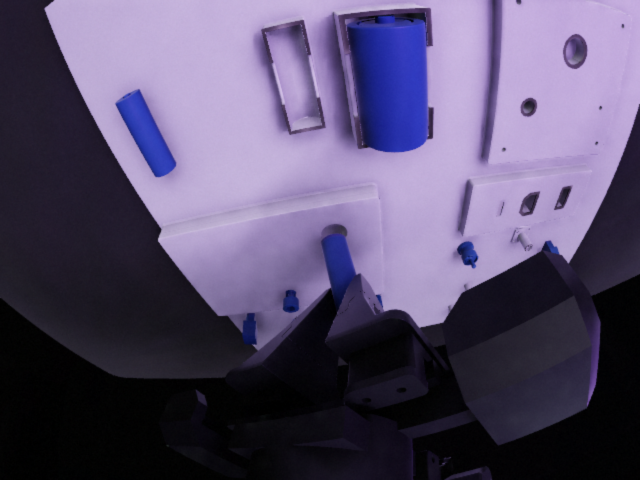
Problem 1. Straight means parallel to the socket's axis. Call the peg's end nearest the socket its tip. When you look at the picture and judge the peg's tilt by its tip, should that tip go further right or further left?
The tip should go further right.

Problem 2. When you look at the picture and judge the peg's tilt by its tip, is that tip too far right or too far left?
The tip is too far left.

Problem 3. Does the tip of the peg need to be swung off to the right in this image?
Yes.

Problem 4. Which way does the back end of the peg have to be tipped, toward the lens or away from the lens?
Toward the lens

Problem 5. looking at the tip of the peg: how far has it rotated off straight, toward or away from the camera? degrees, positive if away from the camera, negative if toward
-10°

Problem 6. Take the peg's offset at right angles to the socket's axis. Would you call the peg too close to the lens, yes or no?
Yes

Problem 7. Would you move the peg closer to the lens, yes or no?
No

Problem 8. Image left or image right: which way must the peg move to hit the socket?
Image right

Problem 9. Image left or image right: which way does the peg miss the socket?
Image left

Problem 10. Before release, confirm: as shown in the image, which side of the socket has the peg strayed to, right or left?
Left
